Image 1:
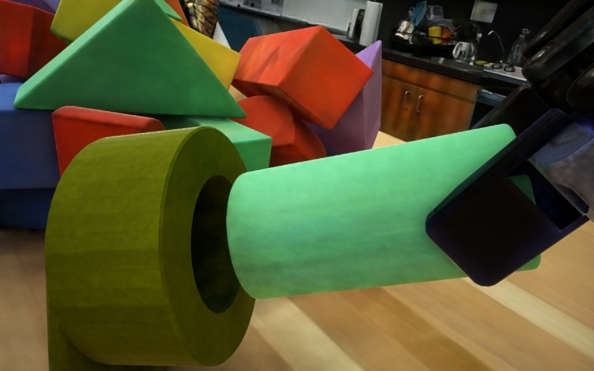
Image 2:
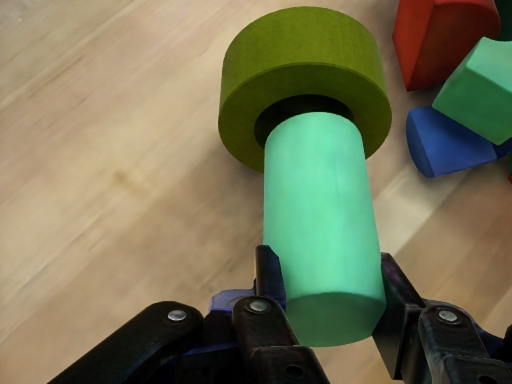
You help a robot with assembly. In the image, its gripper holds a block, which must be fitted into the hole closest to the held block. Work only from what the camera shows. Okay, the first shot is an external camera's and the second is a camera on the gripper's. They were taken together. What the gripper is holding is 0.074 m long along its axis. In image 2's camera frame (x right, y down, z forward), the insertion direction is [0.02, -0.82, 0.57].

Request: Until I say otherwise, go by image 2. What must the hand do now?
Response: Tilt the block's tail end 6° away from the camera, pivoting on its leading end. Move the block 3.0 mm left. Then slide it straight in.
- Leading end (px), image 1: (252, 234)
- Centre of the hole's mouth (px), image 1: (221, 242)
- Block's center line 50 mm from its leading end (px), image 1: (425, 208)
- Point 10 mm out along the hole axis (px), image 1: (253, 240)
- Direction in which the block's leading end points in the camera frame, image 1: [-0.94, 0.17, 0.29]
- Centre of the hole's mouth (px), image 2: (303, 129)
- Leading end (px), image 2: (312, 146)
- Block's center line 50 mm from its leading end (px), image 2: (321, 254)
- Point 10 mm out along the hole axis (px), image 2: (304, 149)
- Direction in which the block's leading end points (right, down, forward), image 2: [0.02, -0.76, 0.65]
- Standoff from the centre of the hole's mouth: 8.7 mm
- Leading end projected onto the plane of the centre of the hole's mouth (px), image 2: (311, 129)
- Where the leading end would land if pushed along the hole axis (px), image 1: (224, 236)

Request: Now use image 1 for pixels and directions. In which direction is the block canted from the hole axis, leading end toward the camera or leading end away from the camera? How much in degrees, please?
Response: Away, 3°

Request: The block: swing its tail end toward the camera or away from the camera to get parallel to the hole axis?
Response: Away

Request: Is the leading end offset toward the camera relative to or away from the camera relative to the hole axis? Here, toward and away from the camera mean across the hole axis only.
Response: Away

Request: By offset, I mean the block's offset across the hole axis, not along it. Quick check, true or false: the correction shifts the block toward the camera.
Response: True
